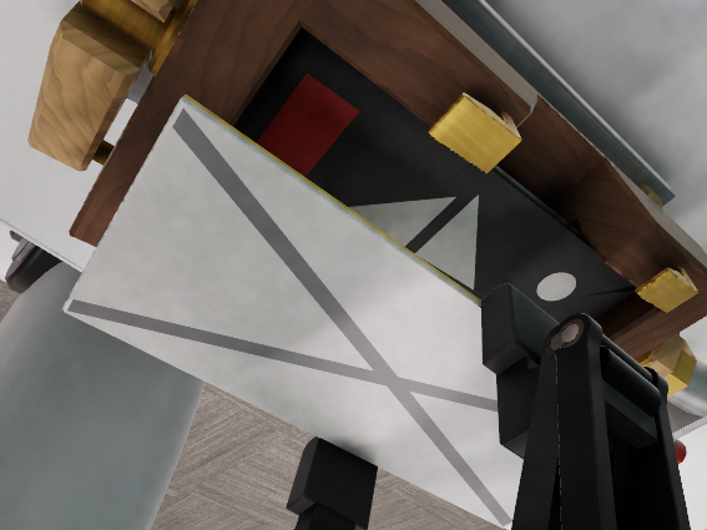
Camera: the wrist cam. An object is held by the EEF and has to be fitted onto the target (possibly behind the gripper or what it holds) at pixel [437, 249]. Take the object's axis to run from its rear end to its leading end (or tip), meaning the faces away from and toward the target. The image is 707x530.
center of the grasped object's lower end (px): (392, 373)
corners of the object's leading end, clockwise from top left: (185, 92), (672, 433), (501, 521), (66, 303)
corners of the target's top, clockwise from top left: (301, 14), (645, 286), (511, 378), (174, 202)
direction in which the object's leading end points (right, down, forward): [0.04, -0.64, 0.77]
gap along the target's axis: 43.4 mm
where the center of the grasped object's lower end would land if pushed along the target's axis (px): (380, 247)
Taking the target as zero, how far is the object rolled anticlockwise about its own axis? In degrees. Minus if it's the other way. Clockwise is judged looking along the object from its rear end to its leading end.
1
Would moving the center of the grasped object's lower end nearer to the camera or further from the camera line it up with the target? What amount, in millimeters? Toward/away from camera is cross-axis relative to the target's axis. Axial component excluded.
further, 3.9 mm
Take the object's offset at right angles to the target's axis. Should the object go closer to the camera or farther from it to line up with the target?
Farther
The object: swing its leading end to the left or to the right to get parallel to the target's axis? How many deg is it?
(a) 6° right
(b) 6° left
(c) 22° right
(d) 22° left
b
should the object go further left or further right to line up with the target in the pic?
further right
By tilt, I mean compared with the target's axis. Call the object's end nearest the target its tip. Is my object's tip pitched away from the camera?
Yes.
